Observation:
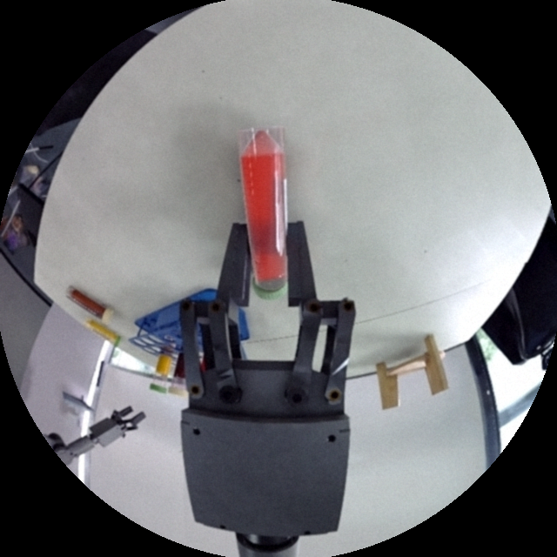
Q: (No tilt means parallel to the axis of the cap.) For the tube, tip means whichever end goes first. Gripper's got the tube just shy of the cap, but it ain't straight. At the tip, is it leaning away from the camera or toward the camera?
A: Toward
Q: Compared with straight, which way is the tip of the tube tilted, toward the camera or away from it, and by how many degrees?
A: Toward the camera, 4.3°
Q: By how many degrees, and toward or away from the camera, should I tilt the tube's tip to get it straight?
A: 4.3 degrees, away from the camera.
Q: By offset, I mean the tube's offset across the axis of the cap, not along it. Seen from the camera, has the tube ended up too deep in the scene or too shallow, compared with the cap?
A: Too shallow
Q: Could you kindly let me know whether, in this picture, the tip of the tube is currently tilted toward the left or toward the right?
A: The tip is tilted toward the left.
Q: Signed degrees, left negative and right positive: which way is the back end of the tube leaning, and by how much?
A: +4.9°
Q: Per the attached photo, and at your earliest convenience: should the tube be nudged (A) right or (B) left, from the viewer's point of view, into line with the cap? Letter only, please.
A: B
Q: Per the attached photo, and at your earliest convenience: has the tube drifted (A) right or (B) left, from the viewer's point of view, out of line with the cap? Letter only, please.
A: A
